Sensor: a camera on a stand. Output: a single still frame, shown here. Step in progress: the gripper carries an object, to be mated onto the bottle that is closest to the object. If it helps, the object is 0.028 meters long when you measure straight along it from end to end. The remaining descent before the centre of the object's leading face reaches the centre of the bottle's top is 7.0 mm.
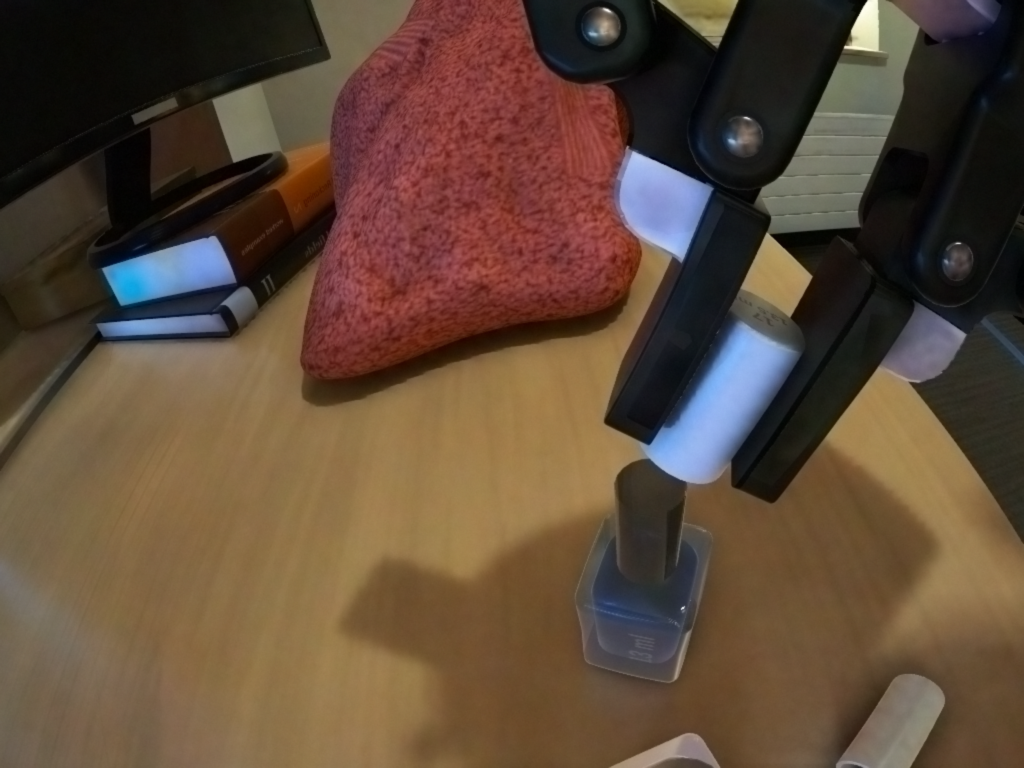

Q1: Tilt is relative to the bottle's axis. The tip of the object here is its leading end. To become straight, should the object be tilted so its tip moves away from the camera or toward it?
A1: It should be tilted so its tip moves away from the camera.

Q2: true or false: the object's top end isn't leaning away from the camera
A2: false

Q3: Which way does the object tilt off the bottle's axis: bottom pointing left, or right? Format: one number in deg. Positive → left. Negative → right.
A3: 25

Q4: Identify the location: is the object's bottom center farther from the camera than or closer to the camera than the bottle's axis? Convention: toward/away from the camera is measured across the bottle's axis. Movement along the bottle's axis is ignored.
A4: farther

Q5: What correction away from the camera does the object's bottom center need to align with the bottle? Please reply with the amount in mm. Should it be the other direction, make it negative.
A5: -3.1
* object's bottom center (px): [680, 446]
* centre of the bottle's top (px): [650, 485]
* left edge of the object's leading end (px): [635, 428]
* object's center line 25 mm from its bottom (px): [754, 327]
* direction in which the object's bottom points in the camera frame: [-0.28, 0.76, 0.58]
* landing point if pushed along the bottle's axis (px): [678, 473]
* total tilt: 26 deg
